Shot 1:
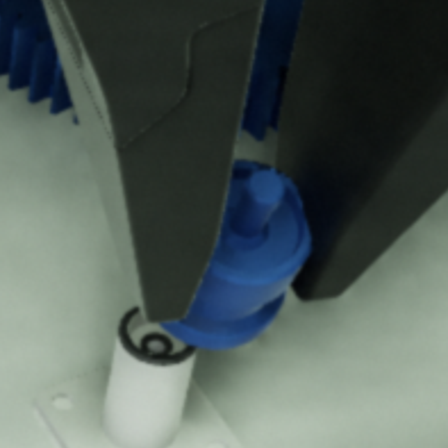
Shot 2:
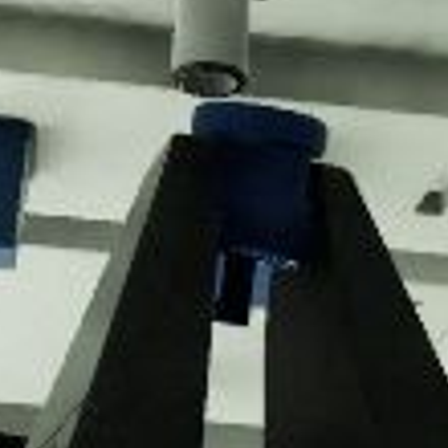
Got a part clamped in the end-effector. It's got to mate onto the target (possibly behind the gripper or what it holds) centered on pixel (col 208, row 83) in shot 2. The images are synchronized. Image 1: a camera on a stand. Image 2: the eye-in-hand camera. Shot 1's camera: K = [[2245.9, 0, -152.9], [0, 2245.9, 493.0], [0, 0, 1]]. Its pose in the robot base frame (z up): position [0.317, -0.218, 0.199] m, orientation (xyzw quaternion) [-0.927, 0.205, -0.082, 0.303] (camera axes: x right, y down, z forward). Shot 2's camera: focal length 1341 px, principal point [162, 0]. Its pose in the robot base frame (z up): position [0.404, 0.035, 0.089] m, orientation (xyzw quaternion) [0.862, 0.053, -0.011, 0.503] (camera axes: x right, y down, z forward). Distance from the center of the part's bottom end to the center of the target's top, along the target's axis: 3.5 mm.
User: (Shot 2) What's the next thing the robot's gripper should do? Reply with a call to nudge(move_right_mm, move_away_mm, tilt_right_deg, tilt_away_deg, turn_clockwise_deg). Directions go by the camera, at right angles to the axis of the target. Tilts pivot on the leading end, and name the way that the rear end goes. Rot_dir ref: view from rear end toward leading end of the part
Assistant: nudge(-5.9, 0.0, 6, -15, 0)
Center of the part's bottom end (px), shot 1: [210, 286]
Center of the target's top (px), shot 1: [159, 331]
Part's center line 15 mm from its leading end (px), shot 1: [245, 219]
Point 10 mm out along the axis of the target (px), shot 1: [173, 265]
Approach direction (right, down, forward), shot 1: [-0.03, 0.59, 0.80]
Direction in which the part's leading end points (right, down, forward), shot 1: [-0.07, 0.35, 0.93]
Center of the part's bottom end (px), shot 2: [261, 115]
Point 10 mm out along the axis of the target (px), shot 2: [203, 167]
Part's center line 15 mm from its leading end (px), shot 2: [240, 254]
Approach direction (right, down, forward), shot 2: [0.07, -0.87, 0.49]
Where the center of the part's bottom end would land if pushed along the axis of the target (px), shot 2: [262, 86]
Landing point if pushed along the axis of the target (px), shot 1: [205, 309]
